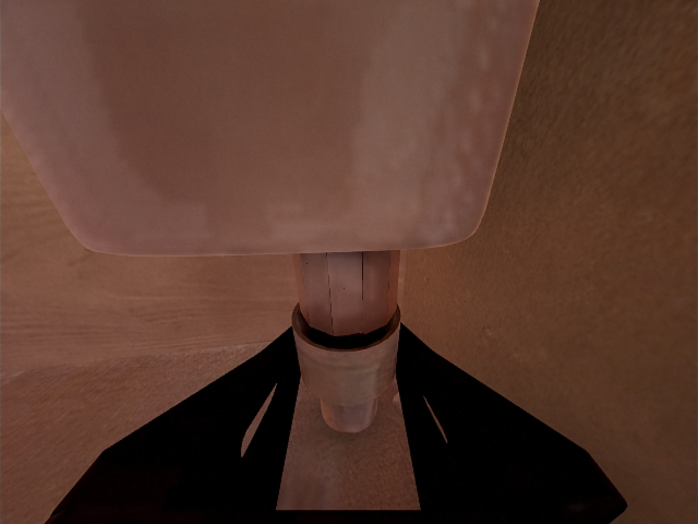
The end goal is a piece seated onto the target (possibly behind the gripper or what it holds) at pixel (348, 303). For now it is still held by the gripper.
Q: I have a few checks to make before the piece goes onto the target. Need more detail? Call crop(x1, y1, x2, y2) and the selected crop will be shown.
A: crop(250, 220, 460, 430)
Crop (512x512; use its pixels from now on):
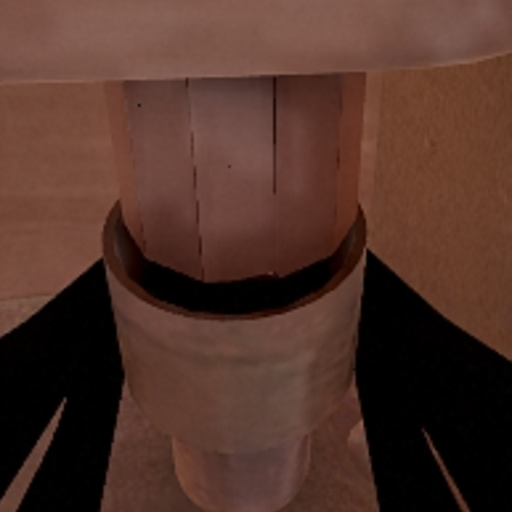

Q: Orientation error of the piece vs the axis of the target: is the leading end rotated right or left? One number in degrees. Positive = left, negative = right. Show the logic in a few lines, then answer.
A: Leading end at [234, 218]
50 mm back along its center line: [240, 402]
If it were straight, that would be at [243, 411]
The difference has a component of 2.8 px left
At about 4.67 px/mm, that's 2.8 / 4.67 = 0.6 mm
Its rear end leans asin(0.6 / 50) = 1° that way, so its leading end points right
Answer: -1

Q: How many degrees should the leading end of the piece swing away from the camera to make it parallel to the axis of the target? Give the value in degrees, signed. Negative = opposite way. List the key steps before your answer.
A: Leading end at [234, 218]
50 mm back along its center line: [240, 402]
If it were straight, that would be at [243, 411]
The difference has a component of 9.0 px away from the camera
At about 4.36 px/mm, that's 9.0 / 4.36 = 2.1 mm
Its rear end leans asin(2.1 / 50) = 2° that way, so its leading end points toward the camera
Answer: 2

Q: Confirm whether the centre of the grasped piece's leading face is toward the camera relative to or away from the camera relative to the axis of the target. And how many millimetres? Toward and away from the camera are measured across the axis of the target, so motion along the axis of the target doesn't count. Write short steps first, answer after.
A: Leading end at [234, 218], target at [239, 202]
Gap along the axis ≈ 2.0 mm
Pushed straight on, it lands at [234, 208]
Its miss has a component of 6.2 px toward the camera
Scale that way ≈ 3.45 px/mm
Offset = 6.2 / 3.45 = 1.8 mm
Answer: Toward, 1.8 mm
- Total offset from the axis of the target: 2.0 mm
